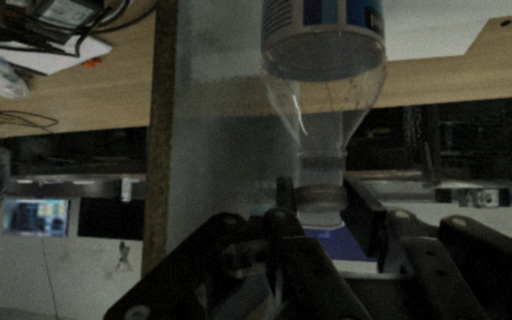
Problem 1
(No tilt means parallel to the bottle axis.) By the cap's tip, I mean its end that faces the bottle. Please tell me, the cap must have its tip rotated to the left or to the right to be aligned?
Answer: To the right.

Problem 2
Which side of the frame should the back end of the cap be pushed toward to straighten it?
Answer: Left

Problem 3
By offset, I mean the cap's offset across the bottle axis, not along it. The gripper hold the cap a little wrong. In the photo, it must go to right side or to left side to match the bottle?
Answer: Right side

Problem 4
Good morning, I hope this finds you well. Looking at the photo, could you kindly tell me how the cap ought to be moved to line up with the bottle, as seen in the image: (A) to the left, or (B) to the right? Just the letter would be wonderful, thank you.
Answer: B

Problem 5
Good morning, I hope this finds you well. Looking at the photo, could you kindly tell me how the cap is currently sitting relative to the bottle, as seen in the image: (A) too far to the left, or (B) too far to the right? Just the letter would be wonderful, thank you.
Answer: A

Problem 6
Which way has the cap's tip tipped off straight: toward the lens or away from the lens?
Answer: Away from the lens, by 9°.

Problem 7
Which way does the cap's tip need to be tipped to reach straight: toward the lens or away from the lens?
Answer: Toward the lens, by 9°.
